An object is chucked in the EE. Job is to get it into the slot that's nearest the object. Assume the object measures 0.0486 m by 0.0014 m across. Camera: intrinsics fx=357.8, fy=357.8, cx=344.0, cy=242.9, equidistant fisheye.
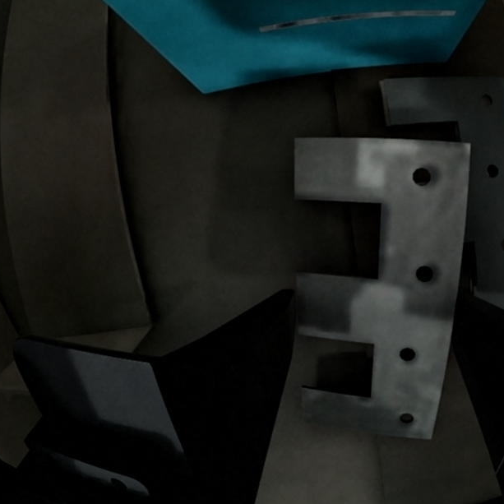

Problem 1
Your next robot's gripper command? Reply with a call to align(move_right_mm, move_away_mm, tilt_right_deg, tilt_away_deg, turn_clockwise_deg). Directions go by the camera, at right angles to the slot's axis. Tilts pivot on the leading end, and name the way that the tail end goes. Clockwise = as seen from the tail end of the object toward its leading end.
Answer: align(-0.1, -3.1, 10, -12, 13)

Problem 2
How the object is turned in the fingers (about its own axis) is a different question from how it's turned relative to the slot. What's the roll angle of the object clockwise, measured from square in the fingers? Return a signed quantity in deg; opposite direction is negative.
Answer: -12
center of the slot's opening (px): (359, 16)
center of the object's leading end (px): (380, 138)
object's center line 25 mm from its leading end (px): (377, 228)
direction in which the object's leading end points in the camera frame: [0.02, -0.96, -0.26]
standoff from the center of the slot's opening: 38 mm
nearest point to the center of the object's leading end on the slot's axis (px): (379, 136)
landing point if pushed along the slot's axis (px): (361, 21)
